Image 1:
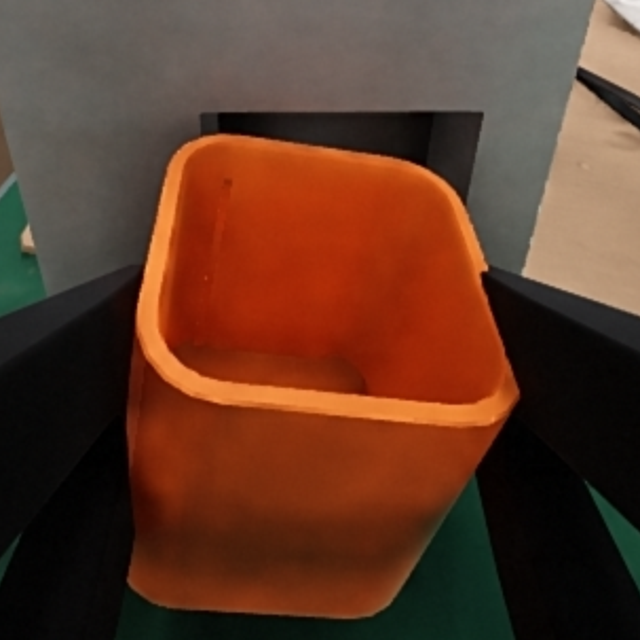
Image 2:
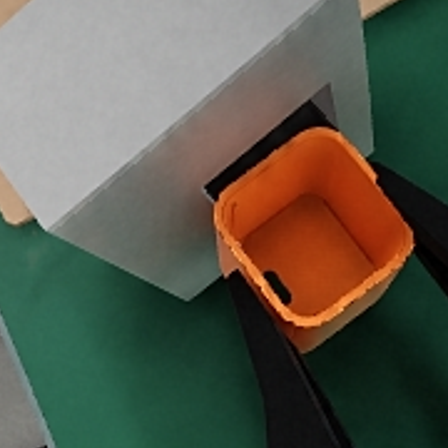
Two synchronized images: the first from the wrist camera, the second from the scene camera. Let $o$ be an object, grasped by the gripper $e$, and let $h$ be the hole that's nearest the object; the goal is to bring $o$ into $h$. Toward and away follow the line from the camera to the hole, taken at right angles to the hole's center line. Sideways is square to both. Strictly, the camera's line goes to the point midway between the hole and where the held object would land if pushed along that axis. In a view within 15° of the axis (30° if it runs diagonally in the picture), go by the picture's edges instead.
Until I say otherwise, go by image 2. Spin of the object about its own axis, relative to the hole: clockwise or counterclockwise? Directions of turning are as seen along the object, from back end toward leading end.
clockwise

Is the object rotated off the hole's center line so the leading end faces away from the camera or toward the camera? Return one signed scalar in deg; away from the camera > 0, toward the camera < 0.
0

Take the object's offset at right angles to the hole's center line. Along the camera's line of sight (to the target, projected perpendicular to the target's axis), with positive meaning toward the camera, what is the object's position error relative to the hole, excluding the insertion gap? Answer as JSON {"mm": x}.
{"mm": -2}

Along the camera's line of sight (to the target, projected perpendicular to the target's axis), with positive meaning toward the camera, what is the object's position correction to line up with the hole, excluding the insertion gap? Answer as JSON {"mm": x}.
{"mm": 2}

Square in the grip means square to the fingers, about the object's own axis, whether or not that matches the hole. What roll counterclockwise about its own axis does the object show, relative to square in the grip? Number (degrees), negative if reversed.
-11
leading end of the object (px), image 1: [287, 254]
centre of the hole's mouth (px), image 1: [335, 229]
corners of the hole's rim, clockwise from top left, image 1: [199, 112], [484, 110], [444, 323], [215, 325]
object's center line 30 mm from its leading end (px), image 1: [295, 508]
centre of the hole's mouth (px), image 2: [276, 159]
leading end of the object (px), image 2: [262, 188]
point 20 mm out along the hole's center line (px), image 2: [336, 234]
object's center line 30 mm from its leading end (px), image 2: [349, 302]
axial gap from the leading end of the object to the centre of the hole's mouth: 2 mm
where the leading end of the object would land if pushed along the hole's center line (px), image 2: [255, 180]
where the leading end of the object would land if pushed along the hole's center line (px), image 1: [286, 241]
